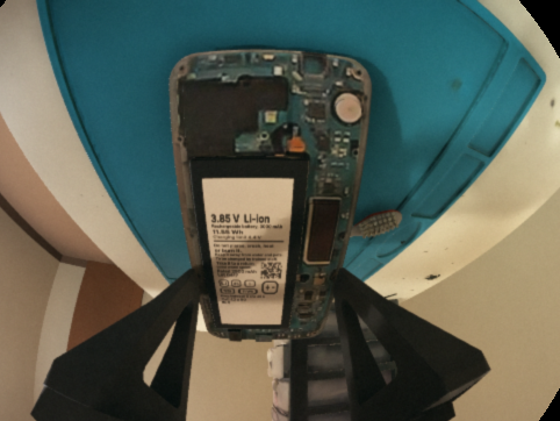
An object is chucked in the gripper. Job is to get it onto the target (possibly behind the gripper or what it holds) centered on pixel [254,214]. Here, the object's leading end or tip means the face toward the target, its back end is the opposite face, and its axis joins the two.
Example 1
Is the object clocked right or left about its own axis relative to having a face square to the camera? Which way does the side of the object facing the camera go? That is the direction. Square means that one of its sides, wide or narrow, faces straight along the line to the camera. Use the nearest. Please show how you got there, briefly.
Across its leading end, its midline runs from (187, 238) to (347, 239)
Square to the camera, that would run from (188, 243) to (348, 234)
So it's rolled about 4° right
=> right
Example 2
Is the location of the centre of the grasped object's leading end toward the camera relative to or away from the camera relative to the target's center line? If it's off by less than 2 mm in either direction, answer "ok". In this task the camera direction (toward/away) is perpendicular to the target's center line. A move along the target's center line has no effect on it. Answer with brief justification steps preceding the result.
Leading end at (268, 239), target at (254, 214)
Gap along the axis ≈ 37.0 mm
Pushed straight on, it lands at (269, 175)
Its miss has a component of 39.1 px toward the camera
Scale that way ≈ 1.13 px/mm
Offset = 39.1 / 1.13 = 34.6 mm
=> toward
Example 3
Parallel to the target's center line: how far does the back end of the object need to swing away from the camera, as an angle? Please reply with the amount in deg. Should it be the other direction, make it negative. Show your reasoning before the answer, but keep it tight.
If it were straight, the object would be seen about 61° from end-on
It's seen about 33° from end-on
Its back end leans 61 - 33 = 28° toward the camera, so its leading end points away from the camera
=> 28
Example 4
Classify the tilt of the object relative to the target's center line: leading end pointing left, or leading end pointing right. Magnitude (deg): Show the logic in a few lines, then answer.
Leading end at (268, 239)
10 mm back along its center line: (269, 253)
If it were straight, that would be at (268, 261)
The difference has a component of 0.4 px right
At about 2.59 px/mm, that's 0.4 / 2.59 = 0.2 mm
Its back end leans asin(0.2 / 10) = 1° that way, so its leading end points left
=> left, 1 degree
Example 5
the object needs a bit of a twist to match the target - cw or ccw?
cw
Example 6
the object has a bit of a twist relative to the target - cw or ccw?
ccw
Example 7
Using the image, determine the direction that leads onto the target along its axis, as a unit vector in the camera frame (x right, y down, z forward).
[0.03, -0.83, 0.55]
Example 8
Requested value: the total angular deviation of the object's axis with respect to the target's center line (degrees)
28 degrees
